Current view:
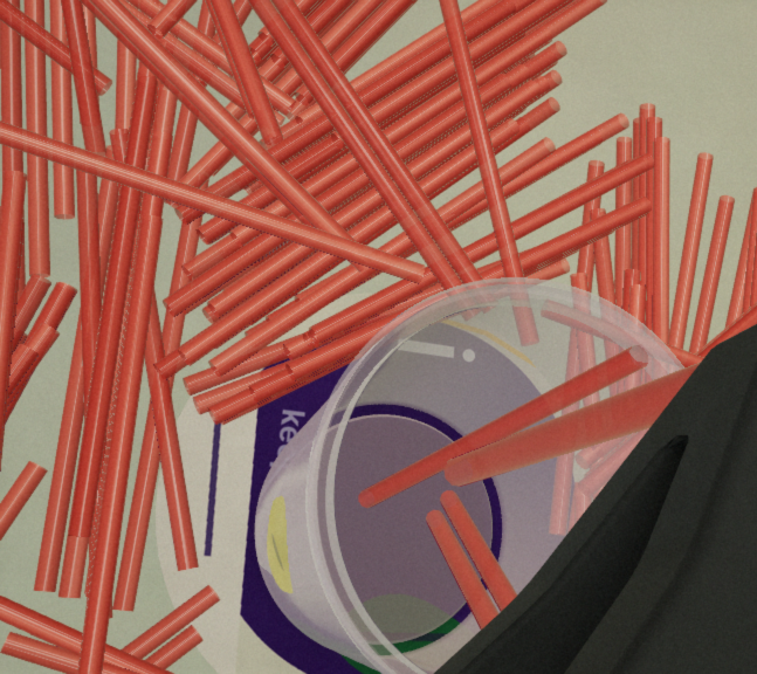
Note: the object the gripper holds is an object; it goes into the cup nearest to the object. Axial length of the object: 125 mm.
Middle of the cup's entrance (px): (535, 495)
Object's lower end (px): (458, 471)
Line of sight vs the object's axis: 18 degrees
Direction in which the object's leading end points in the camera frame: [-0.40, 0.20, 0.90]
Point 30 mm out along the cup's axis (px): (592, 482)
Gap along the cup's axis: 23.9 mm
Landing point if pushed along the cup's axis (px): (422, 482)
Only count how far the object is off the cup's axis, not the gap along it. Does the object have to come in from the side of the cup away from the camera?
No
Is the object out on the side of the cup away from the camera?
No
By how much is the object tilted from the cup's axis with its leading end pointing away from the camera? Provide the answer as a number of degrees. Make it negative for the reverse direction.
0
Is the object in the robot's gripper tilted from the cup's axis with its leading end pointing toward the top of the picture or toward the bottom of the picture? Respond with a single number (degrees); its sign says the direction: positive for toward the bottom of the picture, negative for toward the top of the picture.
1
